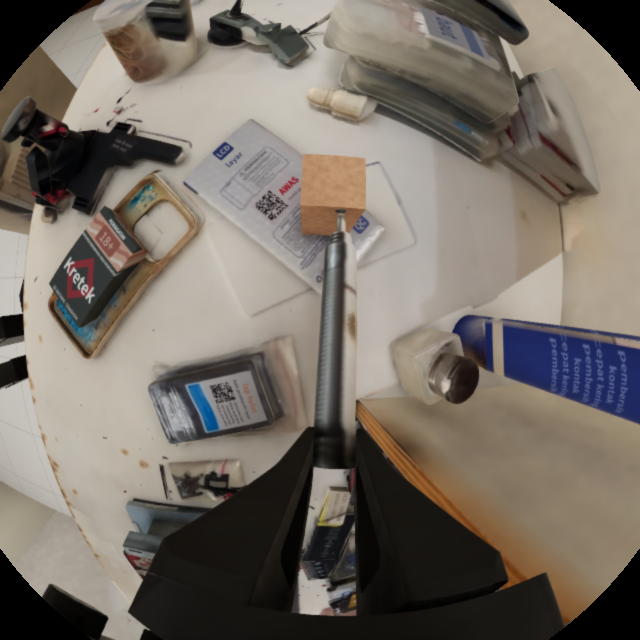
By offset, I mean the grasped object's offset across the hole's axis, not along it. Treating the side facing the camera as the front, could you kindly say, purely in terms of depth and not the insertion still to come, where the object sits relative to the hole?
In front of it
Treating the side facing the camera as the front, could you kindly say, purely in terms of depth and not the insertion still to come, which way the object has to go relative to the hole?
Toward the back
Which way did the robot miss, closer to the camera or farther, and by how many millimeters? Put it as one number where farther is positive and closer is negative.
-3 mm
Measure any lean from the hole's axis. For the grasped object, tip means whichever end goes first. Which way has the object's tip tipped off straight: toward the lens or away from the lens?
Away from the lens, by 28°.
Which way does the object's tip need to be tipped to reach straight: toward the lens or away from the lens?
Toward the lens, by 28°.
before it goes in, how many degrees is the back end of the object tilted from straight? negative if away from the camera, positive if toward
+28°
